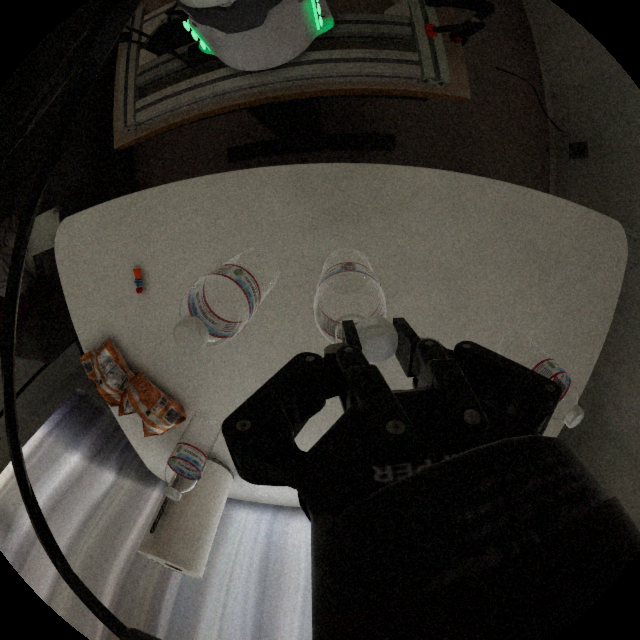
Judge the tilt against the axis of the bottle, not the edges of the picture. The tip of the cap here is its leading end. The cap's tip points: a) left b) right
a
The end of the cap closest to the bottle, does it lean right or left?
It leans left.
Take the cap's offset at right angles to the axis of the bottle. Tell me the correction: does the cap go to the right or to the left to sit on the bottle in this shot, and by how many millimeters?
To the left, 13.9 millimeters
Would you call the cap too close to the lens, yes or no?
Yes
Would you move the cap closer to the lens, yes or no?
No
